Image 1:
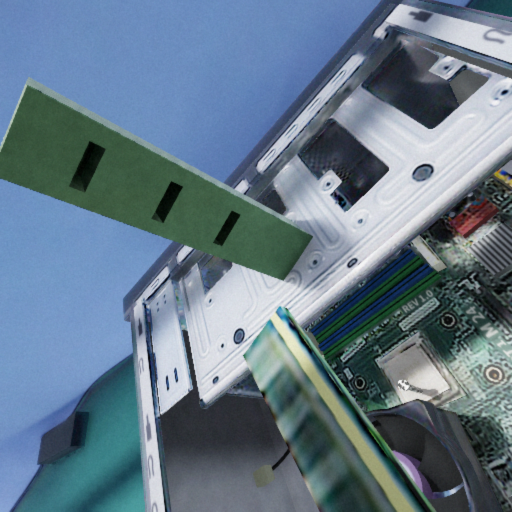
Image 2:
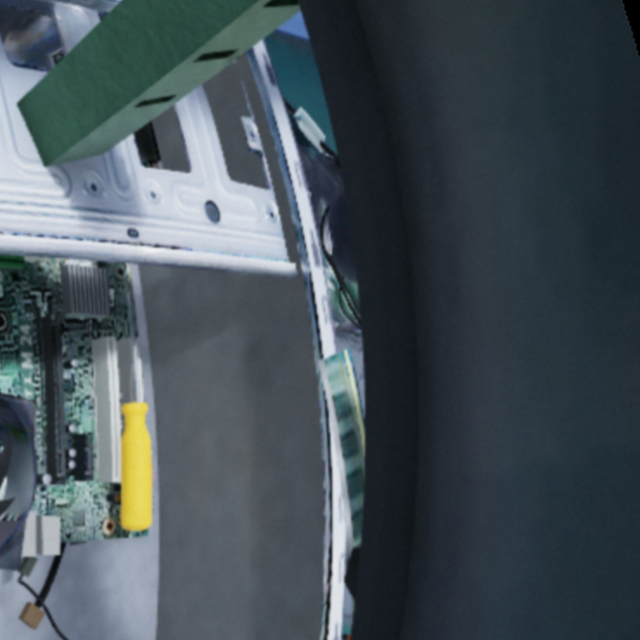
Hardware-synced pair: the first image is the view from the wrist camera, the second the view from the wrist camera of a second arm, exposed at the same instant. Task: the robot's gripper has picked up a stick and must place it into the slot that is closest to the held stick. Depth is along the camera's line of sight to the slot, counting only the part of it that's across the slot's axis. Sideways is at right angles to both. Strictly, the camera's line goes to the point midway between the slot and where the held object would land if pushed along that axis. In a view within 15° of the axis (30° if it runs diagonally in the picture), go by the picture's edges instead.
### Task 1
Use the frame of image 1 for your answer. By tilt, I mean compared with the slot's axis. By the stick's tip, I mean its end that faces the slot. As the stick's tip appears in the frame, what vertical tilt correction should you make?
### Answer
Tip tilted down
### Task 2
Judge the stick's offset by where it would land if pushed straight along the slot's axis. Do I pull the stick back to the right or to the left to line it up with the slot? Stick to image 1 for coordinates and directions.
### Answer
right
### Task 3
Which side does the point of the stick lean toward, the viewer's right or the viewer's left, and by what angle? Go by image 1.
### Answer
The viewer's right, 4.3°
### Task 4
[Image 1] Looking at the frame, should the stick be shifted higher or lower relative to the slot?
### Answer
Lower
